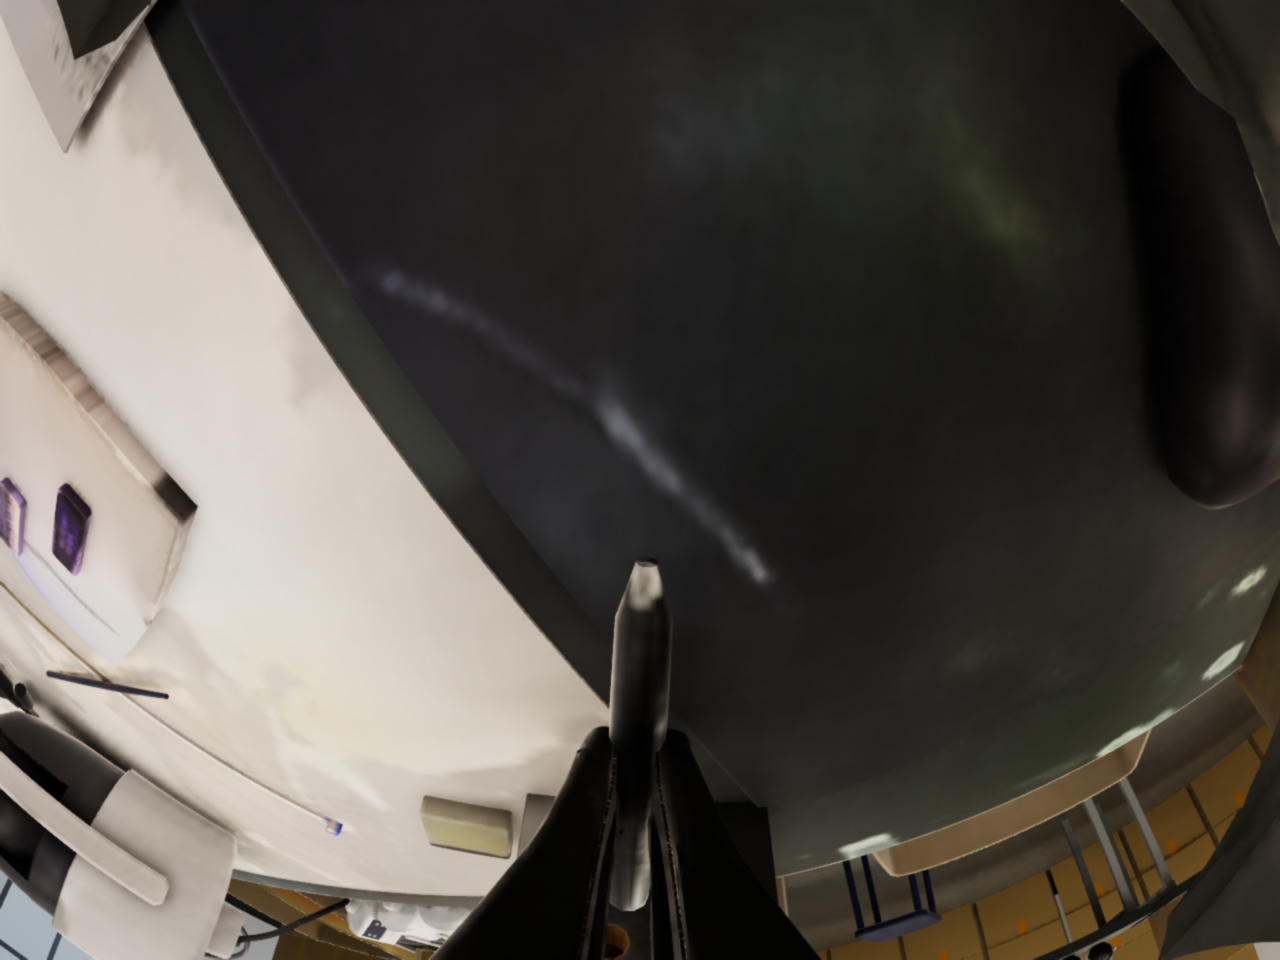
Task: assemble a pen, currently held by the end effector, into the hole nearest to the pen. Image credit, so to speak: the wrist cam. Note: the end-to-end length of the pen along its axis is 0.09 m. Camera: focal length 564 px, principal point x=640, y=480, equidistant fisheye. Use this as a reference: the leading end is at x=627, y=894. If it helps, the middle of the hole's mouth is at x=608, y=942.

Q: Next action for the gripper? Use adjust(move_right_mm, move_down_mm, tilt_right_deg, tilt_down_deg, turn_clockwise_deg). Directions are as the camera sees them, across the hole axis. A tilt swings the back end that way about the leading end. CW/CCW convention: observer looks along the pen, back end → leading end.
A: adjust(-4.3, 5.0, 0, 11, 0)
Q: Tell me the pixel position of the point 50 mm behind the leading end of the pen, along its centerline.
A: x=636, y=763
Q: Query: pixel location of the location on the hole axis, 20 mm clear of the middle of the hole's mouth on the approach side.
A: x=608, y=927
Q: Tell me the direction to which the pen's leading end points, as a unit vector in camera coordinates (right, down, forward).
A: [-0.04, 0.94, 0.34]
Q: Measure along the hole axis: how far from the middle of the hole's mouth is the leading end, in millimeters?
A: Hard to tell when looking along the axis: roughly 26 to 45 mm. A look from the side would settle it.
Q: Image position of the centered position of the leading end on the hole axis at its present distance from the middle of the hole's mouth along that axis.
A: x=608, y=913
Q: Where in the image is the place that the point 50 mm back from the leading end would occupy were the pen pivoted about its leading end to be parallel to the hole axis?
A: x=637, y=810
